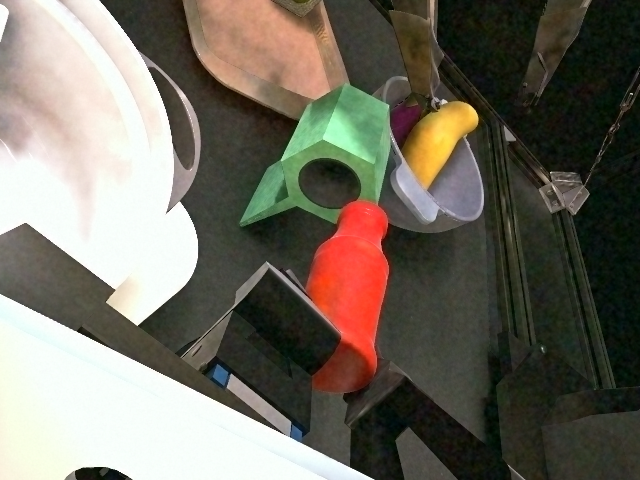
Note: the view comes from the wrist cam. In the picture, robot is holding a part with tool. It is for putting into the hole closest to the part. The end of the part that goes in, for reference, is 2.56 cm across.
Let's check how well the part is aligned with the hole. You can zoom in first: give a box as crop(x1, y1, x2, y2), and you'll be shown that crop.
crop(190, 150, 520, 480)
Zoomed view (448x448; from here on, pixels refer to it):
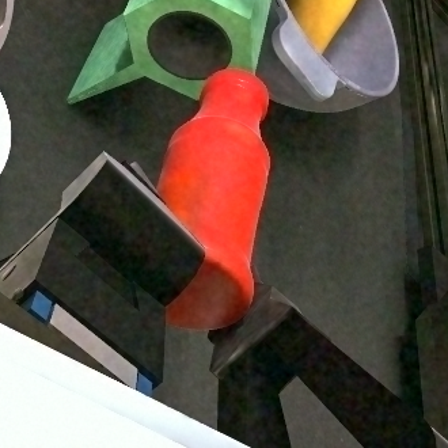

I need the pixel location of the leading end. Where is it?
(235, 94)

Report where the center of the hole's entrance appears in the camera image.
(189, 47)

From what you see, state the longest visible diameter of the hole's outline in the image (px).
81 px

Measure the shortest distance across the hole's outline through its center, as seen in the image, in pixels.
62 px

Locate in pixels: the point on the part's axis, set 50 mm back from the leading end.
(204, 209)

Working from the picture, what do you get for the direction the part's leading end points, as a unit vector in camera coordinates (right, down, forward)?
[0.23, -0.63, 0.74]

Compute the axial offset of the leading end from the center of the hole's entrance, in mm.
19.7 mm

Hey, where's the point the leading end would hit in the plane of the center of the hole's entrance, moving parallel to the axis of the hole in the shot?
(245, 55)

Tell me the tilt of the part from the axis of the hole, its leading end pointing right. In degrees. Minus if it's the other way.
1

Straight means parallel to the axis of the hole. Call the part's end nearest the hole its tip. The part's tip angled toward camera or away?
away

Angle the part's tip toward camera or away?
toward
